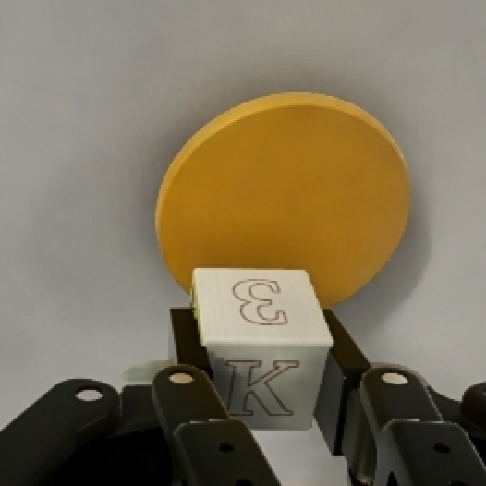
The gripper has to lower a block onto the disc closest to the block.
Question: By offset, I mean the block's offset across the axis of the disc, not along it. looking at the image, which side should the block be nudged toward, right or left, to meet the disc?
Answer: right

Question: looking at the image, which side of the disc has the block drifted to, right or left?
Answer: left

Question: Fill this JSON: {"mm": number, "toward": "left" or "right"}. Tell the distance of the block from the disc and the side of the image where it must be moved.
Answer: {"mm": 16.9, "toward": "right"}

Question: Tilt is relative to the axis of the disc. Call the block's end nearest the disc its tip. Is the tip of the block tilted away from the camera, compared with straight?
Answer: Yes

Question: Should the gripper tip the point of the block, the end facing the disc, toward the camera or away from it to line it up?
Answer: Toward the camera

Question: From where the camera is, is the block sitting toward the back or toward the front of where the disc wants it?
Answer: back

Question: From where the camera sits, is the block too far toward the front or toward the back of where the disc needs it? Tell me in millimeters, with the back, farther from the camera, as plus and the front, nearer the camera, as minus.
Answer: +11.5 mm

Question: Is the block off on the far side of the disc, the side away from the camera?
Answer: Yes
